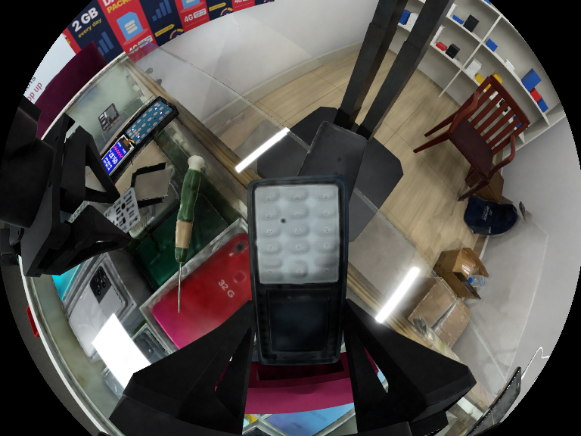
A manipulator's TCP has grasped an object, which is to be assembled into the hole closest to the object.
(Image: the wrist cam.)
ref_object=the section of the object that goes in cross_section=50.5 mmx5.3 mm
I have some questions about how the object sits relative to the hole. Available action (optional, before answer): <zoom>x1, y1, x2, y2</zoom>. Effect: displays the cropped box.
<zoom>140, 100, 460, 420</zoom>
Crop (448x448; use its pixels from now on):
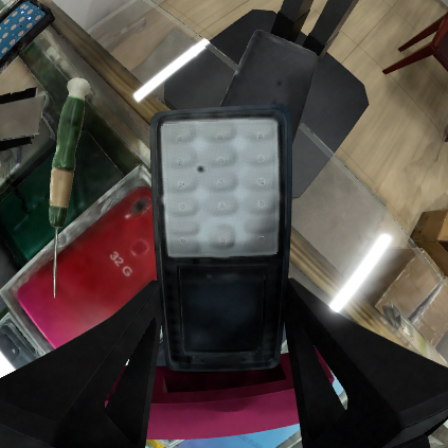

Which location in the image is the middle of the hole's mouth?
(224, 380)

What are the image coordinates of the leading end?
(222, 368)

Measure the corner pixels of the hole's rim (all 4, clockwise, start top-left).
(163, 375), (280, 363), (286, 379), (162, 392)

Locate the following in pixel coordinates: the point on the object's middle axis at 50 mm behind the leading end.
(221, 275)

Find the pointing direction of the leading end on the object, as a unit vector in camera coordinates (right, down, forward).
[0.03, 1.00, 0.06]

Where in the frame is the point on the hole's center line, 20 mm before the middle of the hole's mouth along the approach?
(223, 353)

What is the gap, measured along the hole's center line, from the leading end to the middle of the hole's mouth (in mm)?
5.0 mm

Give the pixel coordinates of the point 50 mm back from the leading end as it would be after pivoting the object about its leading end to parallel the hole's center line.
(218, 282)

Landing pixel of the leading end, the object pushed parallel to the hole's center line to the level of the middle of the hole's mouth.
(222, 374)

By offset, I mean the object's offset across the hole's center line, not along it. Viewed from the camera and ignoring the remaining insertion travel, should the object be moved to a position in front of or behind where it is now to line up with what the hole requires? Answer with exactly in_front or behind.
in_front

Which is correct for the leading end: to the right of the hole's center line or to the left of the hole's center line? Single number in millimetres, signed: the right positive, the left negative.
-0.7

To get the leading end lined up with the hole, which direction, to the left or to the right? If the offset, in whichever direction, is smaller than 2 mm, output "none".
none

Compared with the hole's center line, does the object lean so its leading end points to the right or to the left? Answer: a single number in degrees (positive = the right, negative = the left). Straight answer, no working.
-1.1

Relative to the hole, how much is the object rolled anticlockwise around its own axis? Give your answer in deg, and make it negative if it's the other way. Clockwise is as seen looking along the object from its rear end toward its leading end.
-5.8

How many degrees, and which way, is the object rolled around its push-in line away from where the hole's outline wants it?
5.8° clockwise.

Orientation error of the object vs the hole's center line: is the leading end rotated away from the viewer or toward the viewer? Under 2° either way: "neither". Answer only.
Toward

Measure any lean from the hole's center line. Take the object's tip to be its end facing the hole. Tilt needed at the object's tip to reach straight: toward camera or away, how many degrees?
Away, 5.6°
